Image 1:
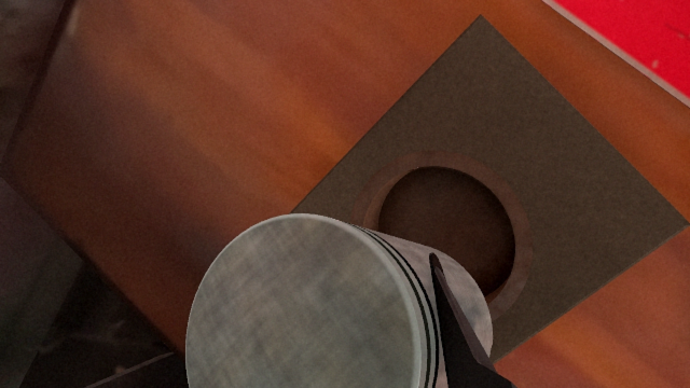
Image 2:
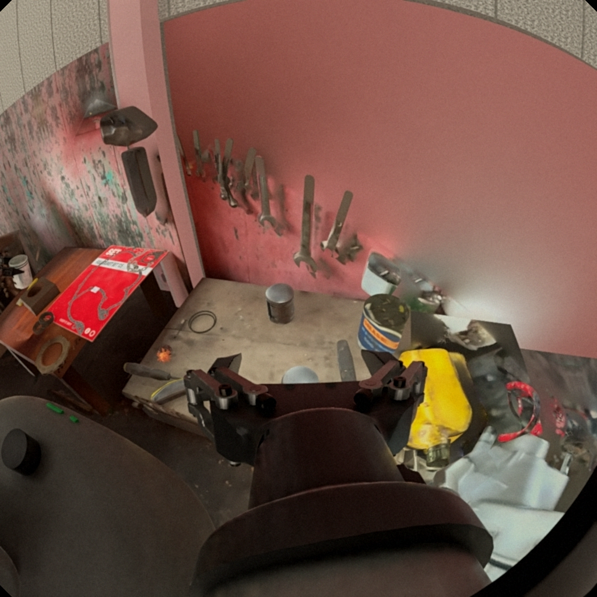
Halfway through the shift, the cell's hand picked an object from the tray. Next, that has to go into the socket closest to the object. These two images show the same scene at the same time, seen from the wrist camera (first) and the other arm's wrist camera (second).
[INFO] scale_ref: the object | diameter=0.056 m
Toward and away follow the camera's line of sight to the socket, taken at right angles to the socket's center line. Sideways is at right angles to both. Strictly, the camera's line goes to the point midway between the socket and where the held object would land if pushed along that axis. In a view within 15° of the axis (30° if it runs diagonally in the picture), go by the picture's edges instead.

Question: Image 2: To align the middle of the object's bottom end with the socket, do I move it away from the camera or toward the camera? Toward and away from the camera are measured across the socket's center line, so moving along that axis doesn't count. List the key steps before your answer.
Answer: Image 2: leading end at x=23, y=283, socket at x=34, y=290
Image 1: leading end at x=403, y=331, socket at x=434, y=243
Let g be the gap along the axis, d the offset away from image 2's camera, and s the offset downward in image 2
s ≈ 16.5 mm
In image 2 it looks 34.9 mm out along the axis: 0.92 g + 0.38 d = 34.9
In image 1 it looks 25.5 mm out along the axis: 0.33 g + 0.94 d + 0.11 s = 25.5
Solving: g = 32.2 mm, d = 13.9 mm
So: toward
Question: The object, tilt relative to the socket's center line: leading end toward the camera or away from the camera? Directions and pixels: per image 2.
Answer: away
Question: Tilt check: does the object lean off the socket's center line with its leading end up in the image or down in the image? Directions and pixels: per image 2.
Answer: down
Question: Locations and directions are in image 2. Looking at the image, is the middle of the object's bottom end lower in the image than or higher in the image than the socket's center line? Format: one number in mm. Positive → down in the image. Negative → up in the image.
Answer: 16.5
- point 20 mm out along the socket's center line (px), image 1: x=419, y=256
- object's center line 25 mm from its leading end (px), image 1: x=372, y=335
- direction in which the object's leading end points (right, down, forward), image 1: [0.43, 0.17, 0.89]
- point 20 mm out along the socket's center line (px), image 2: x=31, y=284
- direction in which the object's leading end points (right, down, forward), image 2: [-0.23, 0.81, 0.53]
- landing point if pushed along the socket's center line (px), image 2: x=29, y=292
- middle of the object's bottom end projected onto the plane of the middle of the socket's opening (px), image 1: x=429, y=300
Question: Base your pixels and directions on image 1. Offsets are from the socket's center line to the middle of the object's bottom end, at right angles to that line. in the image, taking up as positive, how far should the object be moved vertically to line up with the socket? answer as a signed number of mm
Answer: +21.6 mm
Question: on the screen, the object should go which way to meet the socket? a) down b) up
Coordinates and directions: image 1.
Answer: b
